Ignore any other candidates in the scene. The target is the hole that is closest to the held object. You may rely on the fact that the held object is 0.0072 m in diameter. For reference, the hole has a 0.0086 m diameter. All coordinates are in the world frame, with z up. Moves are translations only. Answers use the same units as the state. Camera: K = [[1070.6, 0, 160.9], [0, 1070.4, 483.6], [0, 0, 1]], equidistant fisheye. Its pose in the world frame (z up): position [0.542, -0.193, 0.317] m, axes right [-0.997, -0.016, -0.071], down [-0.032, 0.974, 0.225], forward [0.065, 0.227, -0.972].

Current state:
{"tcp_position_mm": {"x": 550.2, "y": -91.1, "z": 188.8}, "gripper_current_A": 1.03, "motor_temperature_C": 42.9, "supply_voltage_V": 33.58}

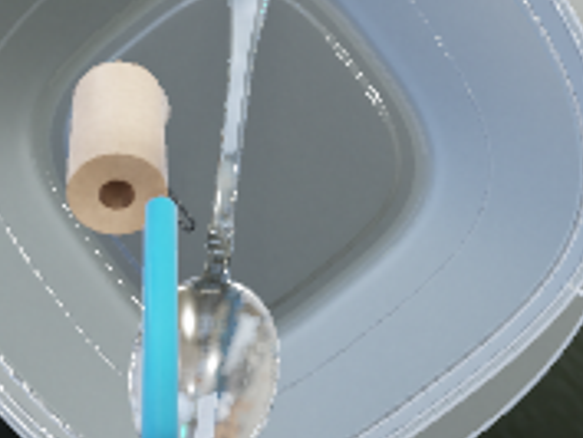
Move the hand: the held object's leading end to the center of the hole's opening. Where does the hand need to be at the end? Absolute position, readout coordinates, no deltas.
{"x": 560.9, "y": -94.1, "z": 182.0}

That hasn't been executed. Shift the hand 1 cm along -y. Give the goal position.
{"x": 550.2, "y": -101.1, "z": 188.8}
